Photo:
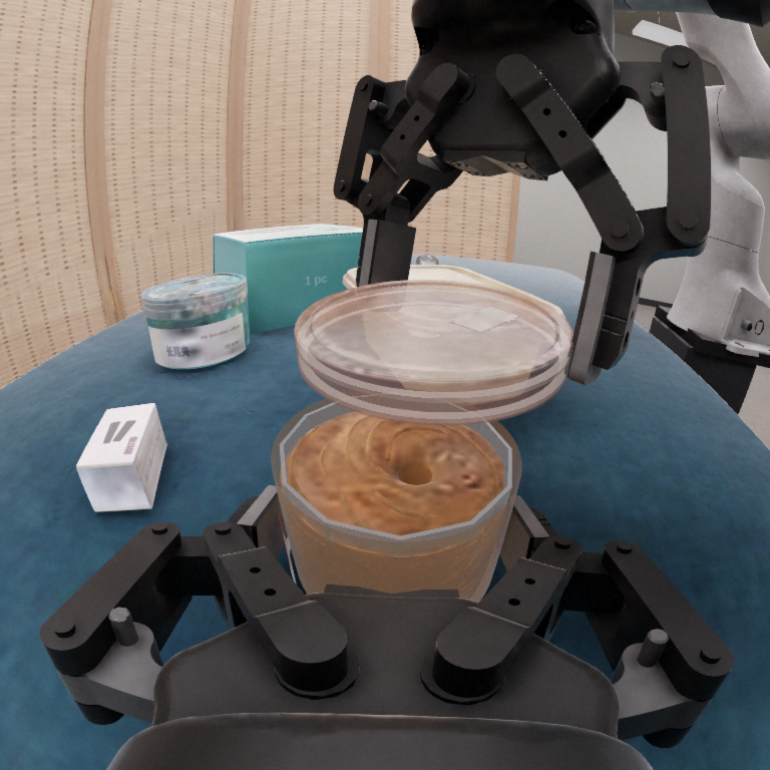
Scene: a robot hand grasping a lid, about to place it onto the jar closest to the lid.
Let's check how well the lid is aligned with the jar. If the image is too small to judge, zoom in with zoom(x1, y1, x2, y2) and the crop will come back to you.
zoom(110, 250, 530, 670)
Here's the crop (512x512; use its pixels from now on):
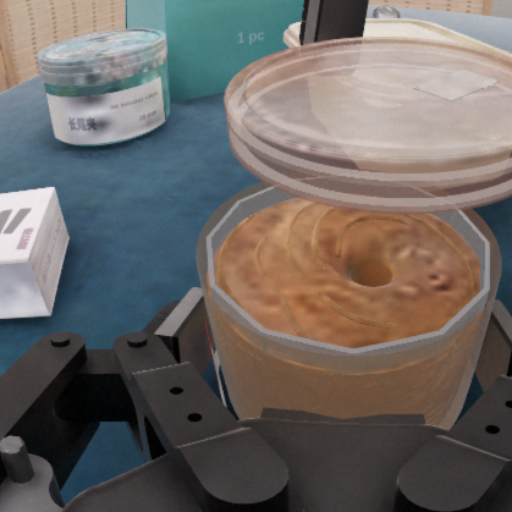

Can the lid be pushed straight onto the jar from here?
Not yet. Swing the lid's top 2.6° right and 2.8° to the far side, pivoting on its lower end. Shift the lid 10 mm left and 13 mm to the near side. Then slide it straight on.

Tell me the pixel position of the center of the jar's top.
(349, 242)

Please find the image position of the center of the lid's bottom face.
(394, 119)

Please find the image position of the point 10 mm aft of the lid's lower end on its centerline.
(395, 83)

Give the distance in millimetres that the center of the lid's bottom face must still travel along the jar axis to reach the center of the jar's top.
31 mm

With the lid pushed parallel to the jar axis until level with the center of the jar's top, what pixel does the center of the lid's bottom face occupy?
(385, 218)
